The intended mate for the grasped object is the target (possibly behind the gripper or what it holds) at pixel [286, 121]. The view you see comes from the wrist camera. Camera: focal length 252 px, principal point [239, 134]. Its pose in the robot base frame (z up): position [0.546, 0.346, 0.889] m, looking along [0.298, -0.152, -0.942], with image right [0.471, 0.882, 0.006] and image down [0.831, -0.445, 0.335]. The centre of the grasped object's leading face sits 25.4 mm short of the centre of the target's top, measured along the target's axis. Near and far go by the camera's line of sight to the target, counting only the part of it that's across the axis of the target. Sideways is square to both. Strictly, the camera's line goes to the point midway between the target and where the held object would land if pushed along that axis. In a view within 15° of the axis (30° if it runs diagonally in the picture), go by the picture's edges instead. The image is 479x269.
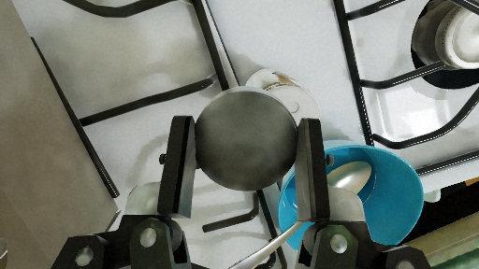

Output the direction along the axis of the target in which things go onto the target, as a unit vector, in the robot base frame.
[0.00, 0.00, -1.00]
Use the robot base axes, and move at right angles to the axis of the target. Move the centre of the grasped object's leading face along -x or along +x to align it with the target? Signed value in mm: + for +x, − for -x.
12
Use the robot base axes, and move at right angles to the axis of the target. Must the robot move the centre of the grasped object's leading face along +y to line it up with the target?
yes
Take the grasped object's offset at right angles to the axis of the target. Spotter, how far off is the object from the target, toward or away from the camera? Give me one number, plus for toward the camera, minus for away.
+10 mm
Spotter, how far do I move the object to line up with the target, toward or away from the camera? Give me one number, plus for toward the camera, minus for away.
-10 mm
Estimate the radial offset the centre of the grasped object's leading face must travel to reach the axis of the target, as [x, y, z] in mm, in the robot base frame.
[12.3, 20.4, 0.0]
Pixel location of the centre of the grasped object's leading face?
[245, 134]
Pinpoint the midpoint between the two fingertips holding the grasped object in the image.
[246, 121]
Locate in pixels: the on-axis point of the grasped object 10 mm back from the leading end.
[245, 142]
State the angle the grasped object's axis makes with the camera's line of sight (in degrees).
20 degrees
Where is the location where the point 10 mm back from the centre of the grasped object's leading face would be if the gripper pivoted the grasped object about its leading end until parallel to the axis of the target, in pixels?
[245, 142]
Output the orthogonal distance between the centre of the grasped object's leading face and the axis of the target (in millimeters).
24 mm
